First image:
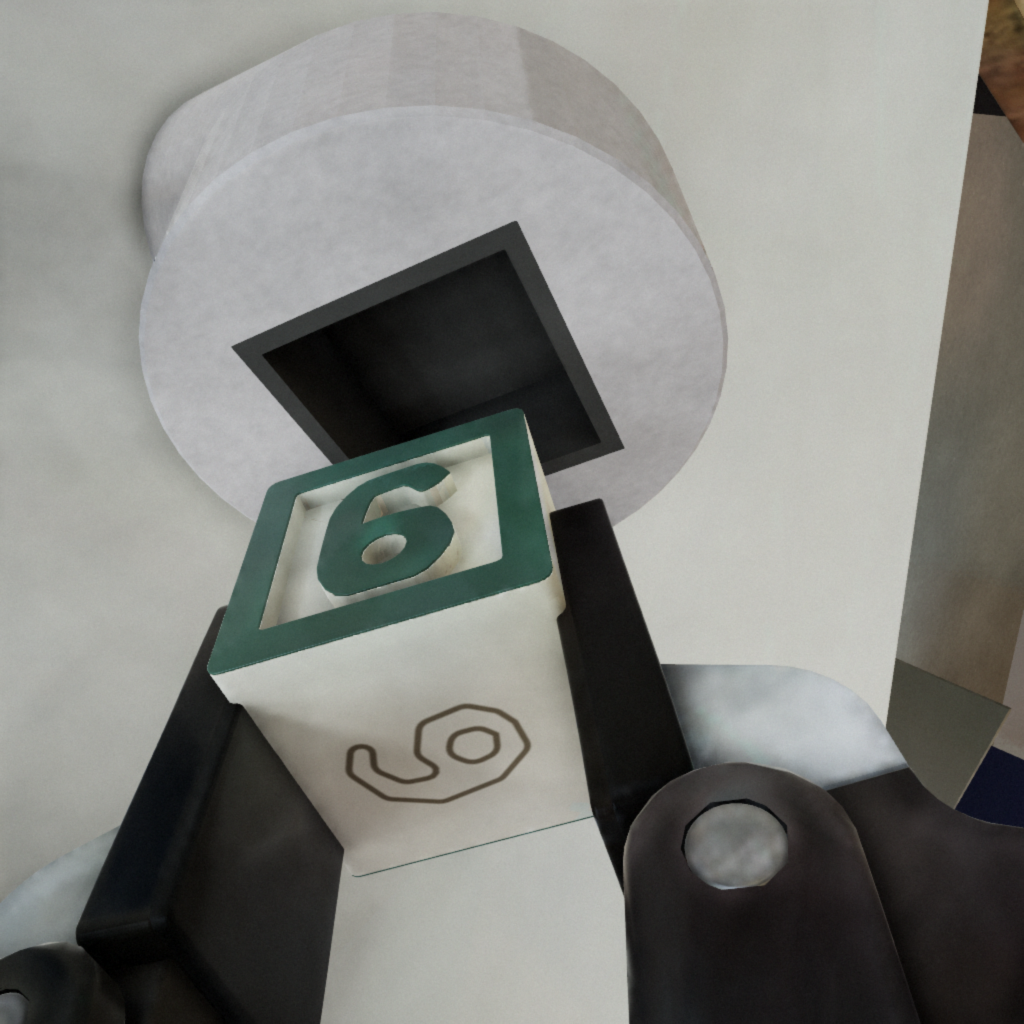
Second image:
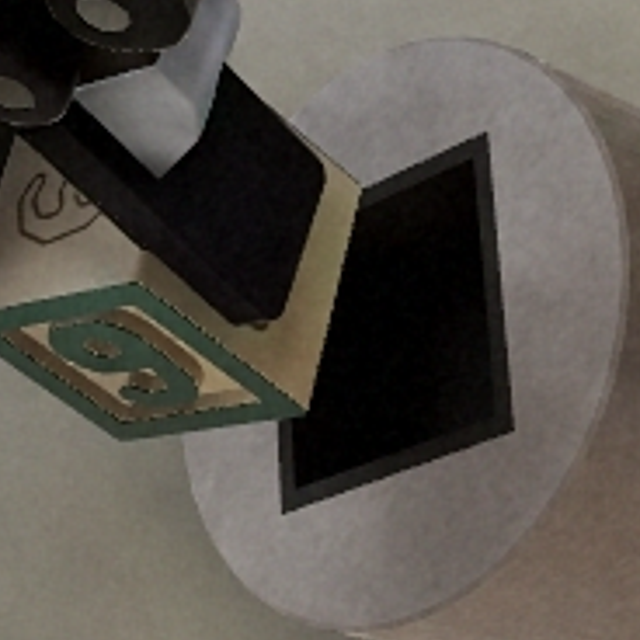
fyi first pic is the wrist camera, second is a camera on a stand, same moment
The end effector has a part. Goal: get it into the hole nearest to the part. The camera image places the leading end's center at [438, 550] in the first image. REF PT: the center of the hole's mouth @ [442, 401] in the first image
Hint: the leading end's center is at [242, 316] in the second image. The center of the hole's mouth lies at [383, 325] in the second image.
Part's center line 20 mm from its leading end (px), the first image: [439, 668]
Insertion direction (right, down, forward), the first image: [-0.06, -0.74, 0.67]
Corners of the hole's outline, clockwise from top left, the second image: [283, 244], [473, 157], [495, 416], [294, 489]
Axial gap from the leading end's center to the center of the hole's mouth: 21.8 mm
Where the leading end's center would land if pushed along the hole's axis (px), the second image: [369, 359]
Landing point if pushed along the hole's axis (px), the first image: [438, 426]
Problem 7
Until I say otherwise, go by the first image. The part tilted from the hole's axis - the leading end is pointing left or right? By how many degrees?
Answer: 0°
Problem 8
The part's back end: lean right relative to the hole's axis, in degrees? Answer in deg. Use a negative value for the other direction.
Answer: 0
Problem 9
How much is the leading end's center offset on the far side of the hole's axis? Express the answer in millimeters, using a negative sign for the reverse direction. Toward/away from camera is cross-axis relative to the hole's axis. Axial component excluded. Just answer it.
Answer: 4.5
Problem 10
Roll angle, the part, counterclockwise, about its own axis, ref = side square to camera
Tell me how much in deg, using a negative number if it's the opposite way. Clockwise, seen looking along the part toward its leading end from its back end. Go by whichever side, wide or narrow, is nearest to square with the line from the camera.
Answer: 19
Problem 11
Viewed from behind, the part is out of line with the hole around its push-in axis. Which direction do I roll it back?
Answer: Counterclockwise
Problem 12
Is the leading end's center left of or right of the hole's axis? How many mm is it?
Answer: 0.6 mm left
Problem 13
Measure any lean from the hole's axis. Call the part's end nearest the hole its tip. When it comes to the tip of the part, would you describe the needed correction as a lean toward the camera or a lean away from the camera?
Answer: Toward
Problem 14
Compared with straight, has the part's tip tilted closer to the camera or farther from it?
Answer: Farther from the camera.
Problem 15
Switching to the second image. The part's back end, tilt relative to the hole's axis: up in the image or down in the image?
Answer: Up
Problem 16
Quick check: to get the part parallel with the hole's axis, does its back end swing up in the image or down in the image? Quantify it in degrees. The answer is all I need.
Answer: 15° down
